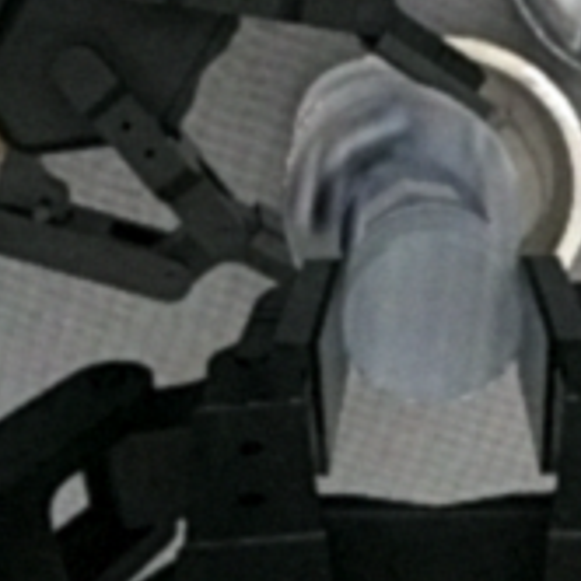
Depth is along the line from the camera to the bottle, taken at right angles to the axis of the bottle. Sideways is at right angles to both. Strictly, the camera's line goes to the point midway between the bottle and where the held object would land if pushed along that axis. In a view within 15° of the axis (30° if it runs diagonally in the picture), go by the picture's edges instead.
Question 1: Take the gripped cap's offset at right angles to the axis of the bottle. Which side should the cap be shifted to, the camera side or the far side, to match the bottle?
The camera side, 2.4 mm.

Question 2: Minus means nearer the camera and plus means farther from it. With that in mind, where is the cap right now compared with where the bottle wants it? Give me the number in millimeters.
+2.4 mm

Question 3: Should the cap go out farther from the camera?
No

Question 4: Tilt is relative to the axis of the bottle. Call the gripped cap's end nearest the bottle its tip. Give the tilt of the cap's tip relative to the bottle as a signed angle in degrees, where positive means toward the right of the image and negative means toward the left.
+7.1°
